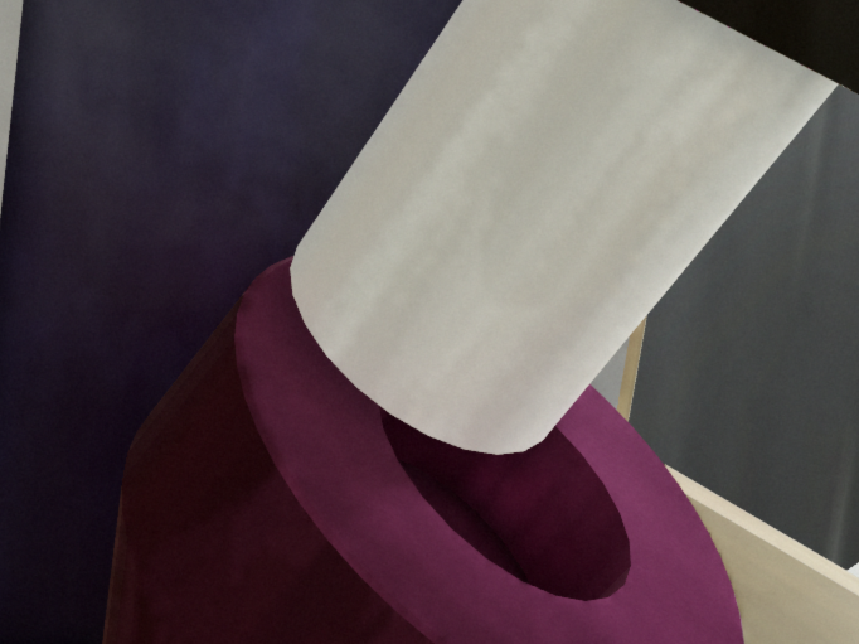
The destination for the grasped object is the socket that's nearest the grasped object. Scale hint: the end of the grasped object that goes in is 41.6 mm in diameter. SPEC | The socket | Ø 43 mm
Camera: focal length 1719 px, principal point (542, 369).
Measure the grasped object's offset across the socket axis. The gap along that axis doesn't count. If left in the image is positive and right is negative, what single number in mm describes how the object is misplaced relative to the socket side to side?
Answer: +20.3 mm
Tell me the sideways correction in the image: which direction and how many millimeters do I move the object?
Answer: Right, 20.3 mm
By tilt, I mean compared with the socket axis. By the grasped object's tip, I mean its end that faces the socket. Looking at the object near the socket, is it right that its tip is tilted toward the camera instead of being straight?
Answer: No
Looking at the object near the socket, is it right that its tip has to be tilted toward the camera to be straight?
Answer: Yes
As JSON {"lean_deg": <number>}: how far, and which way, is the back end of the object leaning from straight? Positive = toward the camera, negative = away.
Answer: {"lean_deg": 5}
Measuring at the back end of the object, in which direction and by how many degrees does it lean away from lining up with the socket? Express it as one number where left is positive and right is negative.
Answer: +3°
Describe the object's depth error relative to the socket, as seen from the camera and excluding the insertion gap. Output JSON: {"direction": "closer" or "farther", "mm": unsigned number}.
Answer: {"direction": "farther", "mm": 1.1}
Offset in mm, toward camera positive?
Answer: -1.1 mm
